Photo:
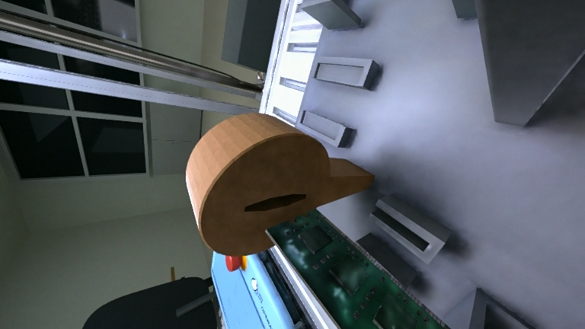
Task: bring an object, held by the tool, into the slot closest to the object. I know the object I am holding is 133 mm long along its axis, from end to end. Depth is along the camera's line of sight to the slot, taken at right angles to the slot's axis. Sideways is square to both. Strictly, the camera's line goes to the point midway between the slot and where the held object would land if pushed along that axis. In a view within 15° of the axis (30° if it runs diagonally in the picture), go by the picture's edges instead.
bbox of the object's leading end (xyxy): [265, 208, 316, 231]
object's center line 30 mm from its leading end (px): (355, 282)
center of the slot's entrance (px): (279, 202)
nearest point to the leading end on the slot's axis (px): (290, 215)
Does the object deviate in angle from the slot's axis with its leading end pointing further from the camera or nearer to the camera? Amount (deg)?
nearer, 4 deg
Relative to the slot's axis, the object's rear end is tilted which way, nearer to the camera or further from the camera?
further
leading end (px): (294, 218)
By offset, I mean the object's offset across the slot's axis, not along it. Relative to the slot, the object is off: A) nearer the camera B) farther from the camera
B
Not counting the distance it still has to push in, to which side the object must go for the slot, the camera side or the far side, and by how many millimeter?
To the camera side, 3.3 mm.
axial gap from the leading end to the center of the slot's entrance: 9.1 mm
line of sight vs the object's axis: 65 deg
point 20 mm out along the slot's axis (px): (307, 236)
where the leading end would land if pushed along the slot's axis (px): (282, 205)
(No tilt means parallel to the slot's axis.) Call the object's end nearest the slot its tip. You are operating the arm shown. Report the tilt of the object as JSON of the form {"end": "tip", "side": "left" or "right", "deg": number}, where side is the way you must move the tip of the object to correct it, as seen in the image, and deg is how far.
{"end": "tip", "side": "right", "deg": 3}
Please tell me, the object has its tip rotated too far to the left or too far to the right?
Too far to the left.
